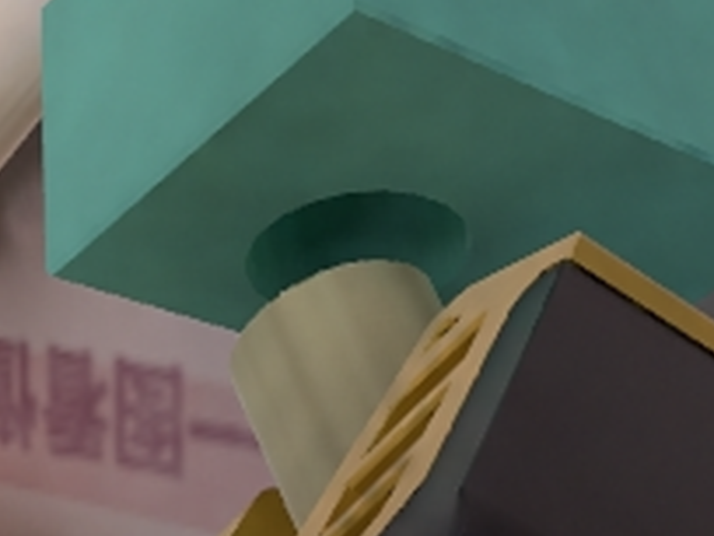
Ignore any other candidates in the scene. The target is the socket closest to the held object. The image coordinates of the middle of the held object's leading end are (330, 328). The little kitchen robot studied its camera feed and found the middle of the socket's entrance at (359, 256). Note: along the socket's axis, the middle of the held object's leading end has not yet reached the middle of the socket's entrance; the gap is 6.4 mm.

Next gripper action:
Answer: Tilt the held object's tail end 16° to the left, pivoting on its leading end. Move the held object 0.003 m to the right and 0.001 m nearer to the camera. Then guide it straight in.
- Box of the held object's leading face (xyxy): [227, 255, 430, 397]
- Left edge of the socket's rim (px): (245, 272)
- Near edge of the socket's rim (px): (352, 192)
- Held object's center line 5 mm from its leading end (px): (352, 374)
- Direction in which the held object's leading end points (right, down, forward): [-0.41, -0.68, 0.60]
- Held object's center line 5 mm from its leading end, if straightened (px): (337, 379)
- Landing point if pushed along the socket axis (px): (323, 265)
